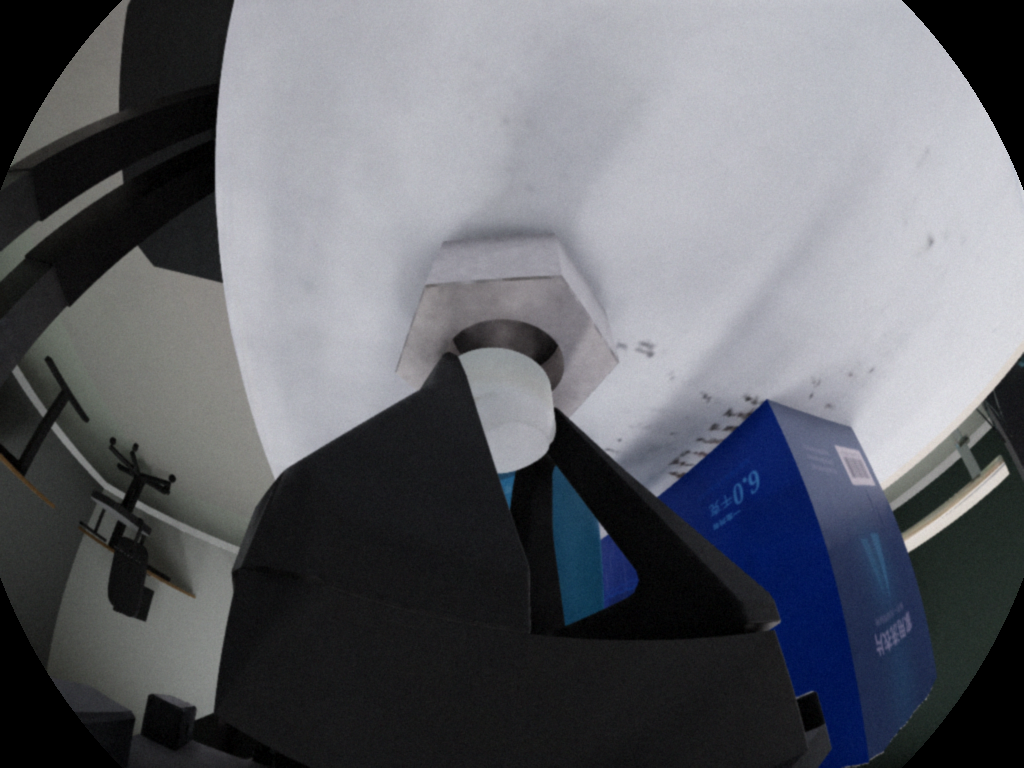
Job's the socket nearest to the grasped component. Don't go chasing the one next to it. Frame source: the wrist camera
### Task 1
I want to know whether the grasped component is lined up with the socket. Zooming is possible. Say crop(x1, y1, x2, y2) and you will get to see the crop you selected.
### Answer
crop(390, 270, 600, 480)
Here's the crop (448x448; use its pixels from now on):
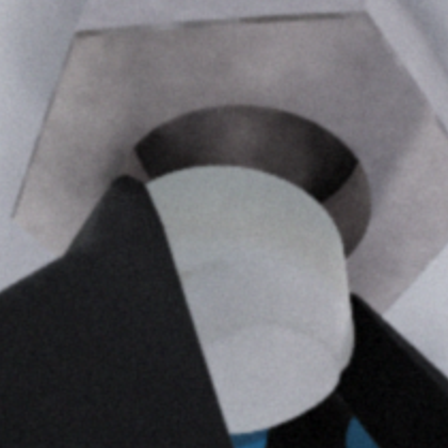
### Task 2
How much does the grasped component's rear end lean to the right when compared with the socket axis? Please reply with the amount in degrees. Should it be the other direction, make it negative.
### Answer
0
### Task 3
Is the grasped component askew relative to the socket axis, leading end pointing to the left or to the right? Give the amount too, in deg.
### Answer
0°
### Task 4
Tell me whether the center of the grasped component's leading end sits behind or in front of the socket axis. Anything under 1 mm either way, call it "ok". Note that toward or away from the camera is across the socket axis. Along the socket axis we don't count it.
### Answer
Behind
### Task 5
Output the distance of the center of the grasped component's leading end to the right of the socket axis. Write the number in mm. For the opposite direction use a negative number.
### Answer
-2.1
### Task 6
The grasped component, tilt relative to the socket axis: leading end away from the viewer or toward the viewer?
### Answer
Away
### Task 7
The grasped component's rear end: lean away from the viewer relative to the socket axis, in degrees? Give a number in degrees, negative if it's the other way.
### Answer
-5
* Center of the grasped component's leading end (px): x=222, y=264
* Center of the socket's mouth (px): x=243, y=209
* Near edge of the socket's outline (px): x=251, y=105
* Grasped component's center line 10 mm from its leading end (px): x=218, y=320
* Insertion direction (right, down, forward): [0.03, -0.72, 0.70]
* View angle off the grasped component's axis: 42°
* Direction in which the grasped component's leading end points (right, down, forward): [0.01, -0.65, 0.76]
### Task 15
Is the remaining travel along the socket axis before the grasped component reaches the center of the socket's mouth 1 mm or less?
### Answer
No
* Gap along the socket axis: 4.8 mm
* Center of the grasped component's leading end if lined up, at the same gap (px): x=241, y=236
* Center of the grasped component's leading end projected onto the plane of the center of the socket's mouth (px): x=224, y=238
